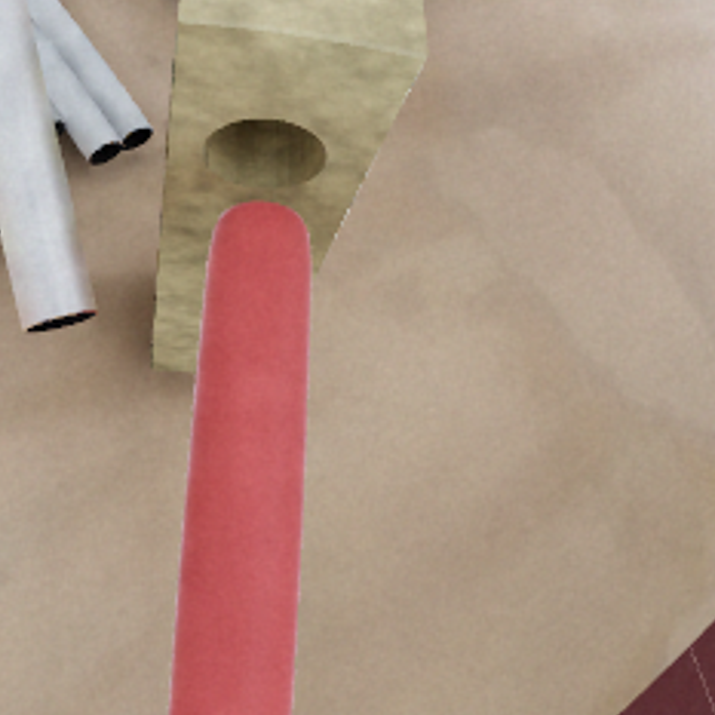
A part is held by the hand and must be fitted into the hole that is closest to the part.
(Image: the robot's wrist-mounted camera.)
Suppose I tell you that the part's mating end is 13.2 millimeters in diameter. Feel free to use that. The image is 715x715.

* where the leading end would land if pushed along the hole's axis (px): (263, 179)
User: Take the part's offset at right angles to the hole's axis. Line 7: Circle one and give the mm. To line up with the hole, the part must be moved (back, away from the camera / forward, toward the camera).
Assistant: Forward, toward the camera, 5 mm
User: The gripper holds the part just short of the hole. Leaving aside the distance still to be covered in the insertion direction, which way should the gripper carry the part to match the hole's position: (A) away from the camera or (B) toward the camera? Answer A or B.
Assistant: B
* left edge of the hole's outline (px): (201, 153)
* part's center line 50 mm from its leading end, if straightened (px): (244, 599)
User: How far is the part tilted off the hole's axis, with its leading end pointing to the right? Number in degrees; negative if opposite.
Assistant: 1
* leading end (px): (262, 224)
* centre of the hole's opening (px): (264, 155)
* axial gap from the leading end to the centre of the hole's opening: 8 mm
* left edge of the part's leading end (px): (215, 222)
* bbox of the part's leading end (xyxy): [215, 197, 308, 249]
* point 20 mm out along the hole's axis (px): (258, 283)
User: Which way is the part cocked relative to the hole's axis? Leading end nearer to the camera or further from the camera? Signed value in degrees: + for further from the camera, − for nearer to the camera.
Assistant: 4
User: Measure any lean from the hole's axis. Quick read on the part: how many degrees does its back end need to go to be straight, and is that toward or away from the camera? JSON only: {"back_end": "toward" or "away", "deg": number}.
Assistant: {"back_end": "away", "deg": 4}
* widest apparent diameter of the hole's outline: 125 px
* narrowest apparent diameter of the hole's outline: 70 px
